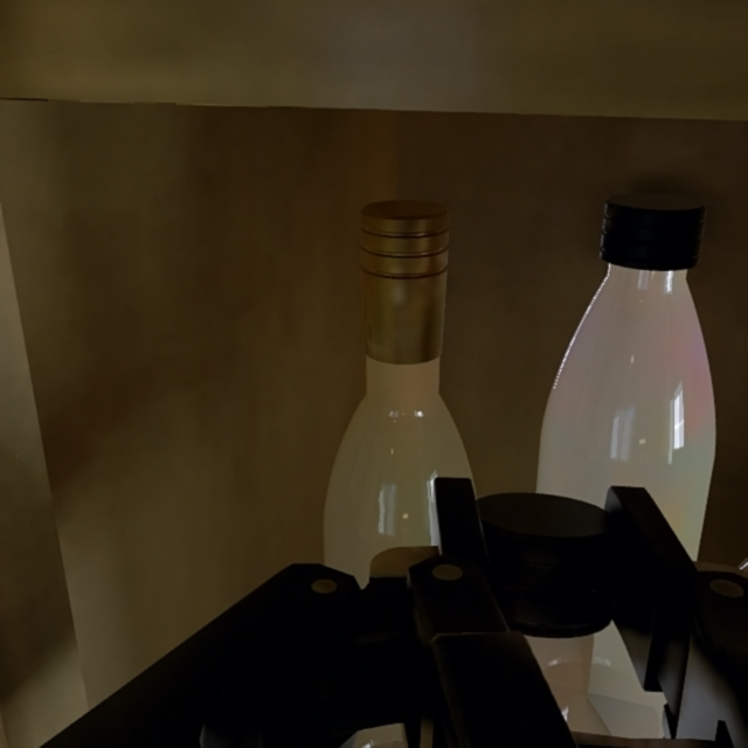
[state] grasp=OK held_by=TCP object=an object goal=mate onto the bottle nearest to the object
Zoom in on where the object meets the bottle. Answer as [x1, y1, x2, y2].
[420, 430, 720, 730]
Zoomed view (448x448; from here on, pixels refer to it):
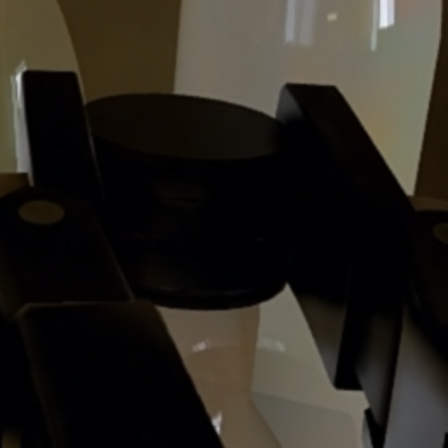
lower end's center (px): (172, 260)
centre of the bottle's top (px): (164, 296)
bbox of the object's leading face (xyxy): [60, 217, 288, 312]
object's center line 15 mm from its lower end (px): (180, 152)
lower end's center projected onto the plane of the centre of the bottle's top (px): (169, 295)
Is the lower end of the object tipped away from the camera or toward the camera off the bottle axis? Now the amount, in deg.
toward, 14.3°
